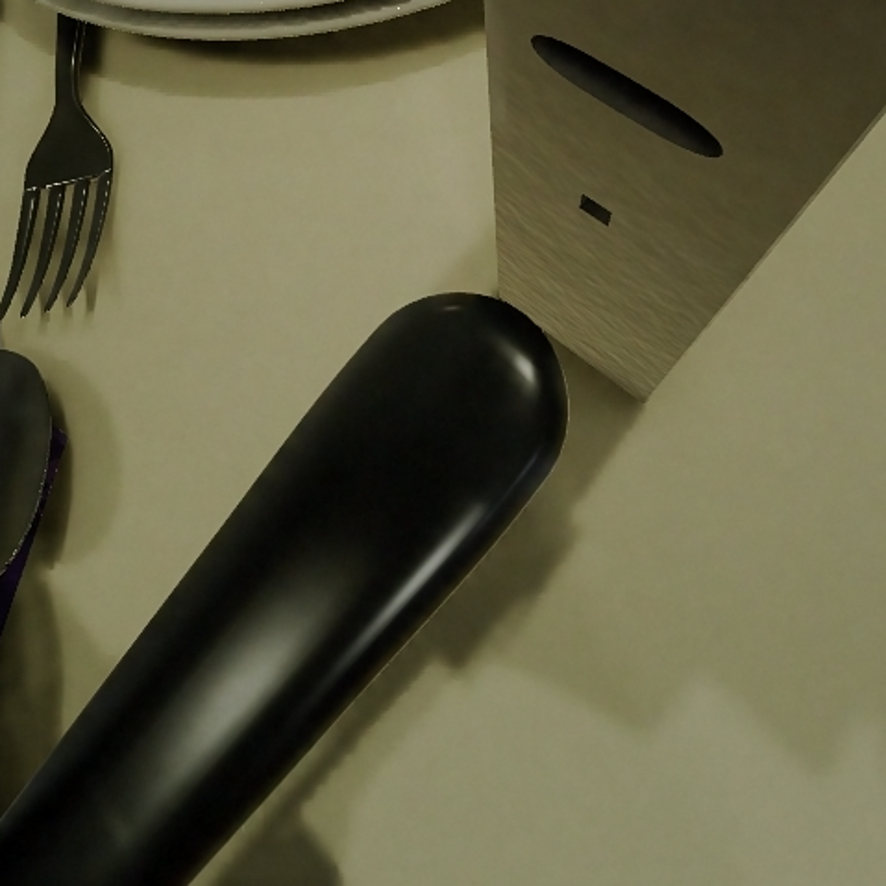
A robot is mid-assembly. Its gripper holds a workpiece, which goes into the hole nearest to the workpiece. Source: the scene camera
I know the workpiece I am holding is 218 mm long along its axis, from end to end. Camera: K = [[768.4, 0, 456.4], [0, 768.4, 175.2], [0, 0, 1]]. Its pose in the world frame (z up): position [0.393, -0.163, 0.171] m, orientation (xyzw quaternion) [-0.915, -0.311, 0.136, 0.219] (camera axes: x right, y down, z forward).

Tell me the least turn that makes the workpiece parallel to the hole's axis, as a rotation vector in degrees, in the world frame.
[-5, 0, 1]
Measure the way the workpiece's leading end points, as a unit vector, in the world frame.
[0.02, 1.00, 0.08]
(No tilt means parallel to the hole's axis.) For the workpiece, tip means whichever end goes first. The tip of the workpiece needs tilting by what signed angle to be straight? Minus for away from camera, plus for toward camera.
-5°
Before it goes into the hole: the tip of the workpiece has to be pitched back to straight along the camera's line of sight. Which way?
Away from the lens
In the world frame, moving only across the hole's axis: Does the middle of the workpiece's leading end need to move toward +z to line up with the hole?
yes
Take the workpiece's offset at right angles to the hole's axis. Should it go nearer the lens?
Yes
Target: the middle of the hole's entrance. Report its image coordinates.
(622, 94)
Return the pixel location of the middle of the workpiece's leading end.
(524, 313)
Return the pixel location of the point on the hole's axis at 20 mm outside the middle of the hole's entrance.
(505, 235)
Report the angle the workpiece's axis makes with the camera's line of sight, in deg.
81°
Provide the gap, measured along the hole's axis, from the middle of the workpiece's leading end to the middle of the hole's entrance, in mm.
24.0 mm
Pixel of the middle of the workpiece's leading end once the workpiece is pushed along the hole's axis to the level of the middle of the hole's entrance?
(659, 140)
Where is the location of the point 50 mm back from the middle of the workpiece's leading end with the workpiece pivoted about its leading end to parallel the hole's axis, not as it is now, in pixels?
(131, 815)
